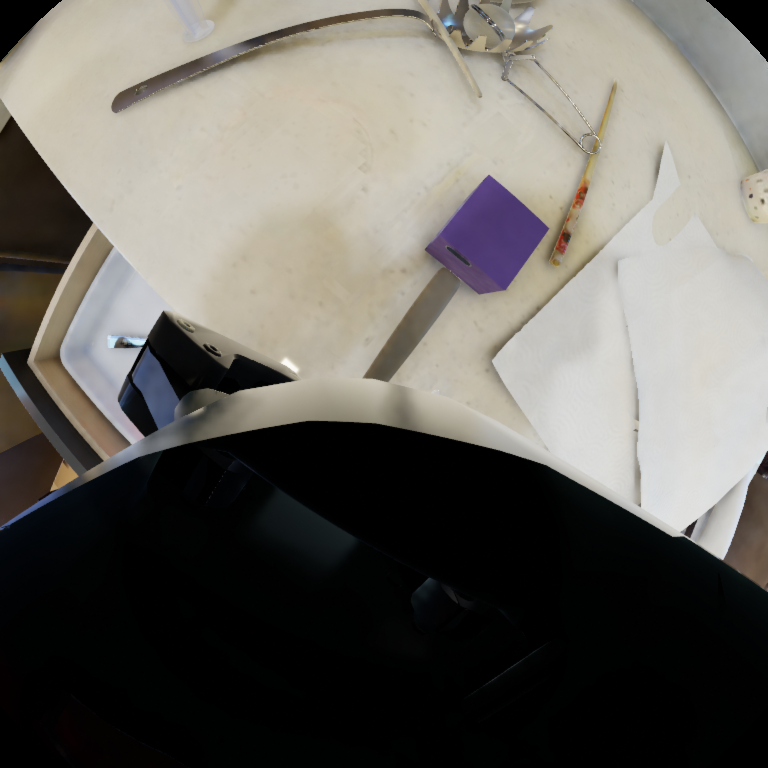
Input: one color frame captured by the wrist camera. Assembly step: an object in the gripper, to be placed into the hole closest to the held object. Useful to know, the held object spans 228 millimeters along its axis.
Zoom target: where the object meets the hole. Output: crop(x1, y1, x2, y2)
crop(380, 220, 520, 360)
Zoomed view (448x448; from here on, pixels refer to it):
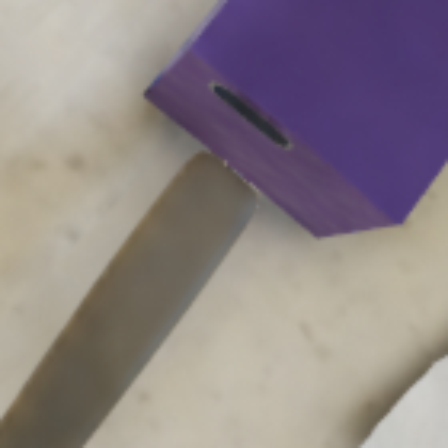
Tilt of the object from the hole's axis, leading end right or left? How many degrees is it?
Left, 1°
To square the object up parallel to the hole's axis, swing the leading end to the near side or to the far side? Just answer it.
Near side
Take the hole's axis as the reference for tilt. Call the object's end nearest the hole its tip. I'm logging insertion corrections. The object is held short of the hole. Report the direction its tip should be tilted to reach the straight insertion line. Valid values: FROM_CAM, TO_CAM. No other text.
TO_CAM
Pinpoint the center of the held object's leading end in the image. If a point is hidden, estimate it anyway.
(231, 171)
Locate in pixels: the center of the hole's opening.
(250, 115)
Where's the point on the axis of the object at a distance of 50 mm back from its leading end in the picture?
(59, 407)
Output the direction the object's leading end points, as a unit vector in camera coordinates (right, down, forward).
[0.58, -0.81, 0.09]
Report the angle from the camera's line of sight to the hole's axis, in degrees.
72°
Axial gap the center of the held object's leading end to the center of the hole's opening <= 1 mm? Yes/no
No
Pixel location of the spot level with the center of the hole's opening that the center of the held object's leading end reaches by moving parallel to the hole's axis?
(265, 127)
